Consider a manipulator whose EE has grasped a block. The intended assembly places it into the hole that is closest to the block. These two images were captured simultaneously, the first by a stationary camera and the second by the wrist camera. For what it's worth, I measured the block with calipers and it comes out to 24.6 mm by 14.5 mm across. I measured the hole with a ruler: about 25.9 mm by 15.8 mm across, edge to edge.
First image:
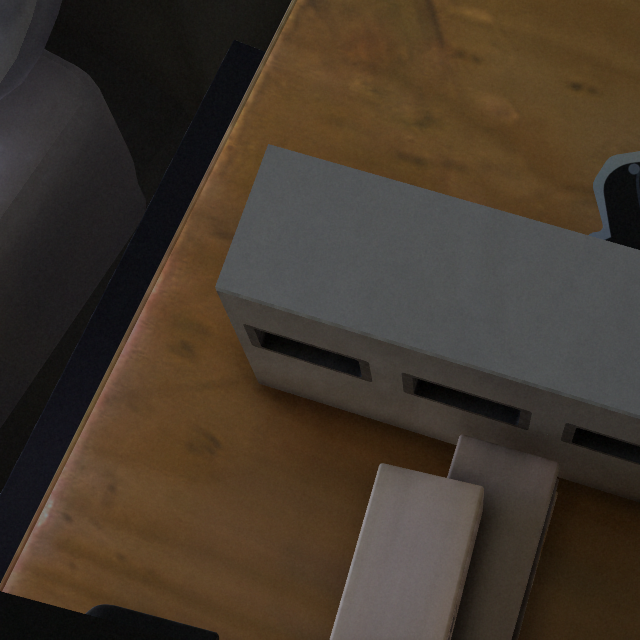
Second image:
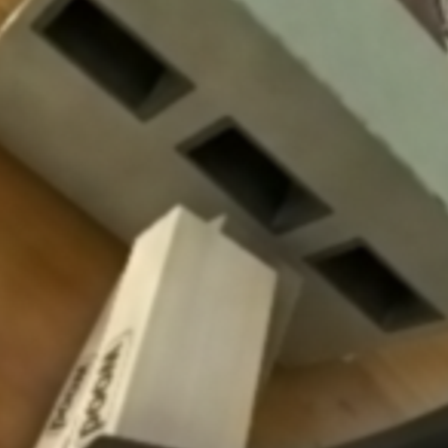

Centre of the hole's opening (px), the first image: [465, 401]
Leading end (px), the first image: [432, 485]
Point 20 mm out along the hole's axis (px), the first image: [440, 482]
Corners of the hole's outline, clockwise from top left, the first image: [412, 377], [520, 410], [517, 426], [413, 393]
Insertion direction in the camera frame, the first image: [0.32, -0.91, 0.25]
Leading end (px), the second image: [207, 254]
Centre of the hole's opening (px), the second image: [253, 179]
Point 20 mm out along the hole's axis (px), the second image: [218, 253]
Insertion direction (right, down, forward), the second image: [0.35, -0.80, 0.49]
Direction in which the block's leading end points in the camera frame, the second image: [0.17, -0.77, 0.61]
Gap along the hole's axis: 21.2 mm
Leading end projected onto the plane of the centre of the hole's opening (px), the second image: [245, 176]
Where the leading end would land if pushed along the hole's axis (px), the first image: [459, 400]
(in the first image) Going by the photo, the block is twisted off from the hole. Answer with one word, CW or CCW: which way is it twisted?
CCW
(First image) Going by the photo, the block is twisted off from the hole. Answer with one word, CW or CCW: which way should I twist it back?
CW
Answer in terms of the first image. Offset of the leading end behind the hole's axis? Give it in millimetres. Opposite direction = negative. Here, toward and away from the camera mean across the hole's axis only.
+1.1
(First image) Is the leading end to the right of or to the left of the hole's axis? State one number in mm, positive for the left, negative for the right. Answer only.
+1.5
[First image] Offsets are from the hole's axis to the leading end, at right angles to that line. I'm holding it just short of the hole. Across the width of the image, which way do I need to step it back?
To the right.
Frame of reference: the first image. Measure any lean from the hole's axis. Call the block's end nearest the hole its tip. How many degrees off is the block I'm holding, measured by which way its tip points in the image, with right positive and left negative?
-3°
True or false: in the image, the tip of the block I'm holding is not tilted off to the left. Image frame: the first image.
False
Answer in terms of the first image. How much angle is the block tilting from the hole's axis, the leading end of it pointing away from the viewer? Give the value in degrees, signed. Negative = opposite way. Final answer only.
+12
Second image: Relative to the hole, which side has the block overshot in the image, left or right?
Left
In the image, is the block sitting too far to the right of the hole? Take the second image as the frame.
No
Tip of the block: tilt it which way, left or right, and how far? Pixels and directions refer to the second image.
8° to the right
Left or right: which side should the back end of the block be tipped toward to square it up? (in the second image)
Left
